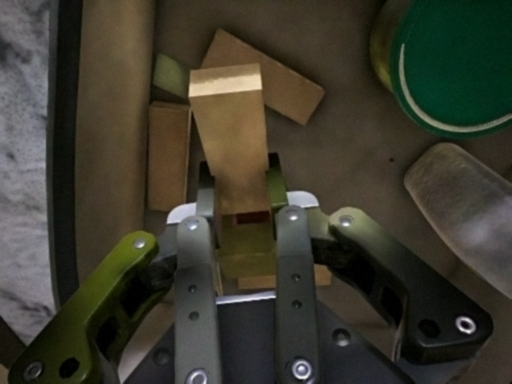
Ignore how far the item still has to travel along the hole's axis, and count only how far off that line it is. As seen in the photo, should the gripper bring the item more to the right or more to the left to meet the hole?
It should bring it more to the right.
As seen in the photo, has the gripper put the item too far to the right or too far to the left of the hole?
It has put it too far to the left.
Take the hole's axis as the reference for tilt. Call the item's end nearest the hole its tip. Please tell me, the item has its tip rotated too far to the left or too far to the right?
Too far to the right.
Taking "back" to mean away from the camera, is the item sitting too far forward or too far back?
too far forward
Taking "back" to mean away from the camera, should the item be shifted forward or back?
back
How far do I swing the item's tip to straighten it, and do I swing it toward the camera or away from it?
7°, away from the camera
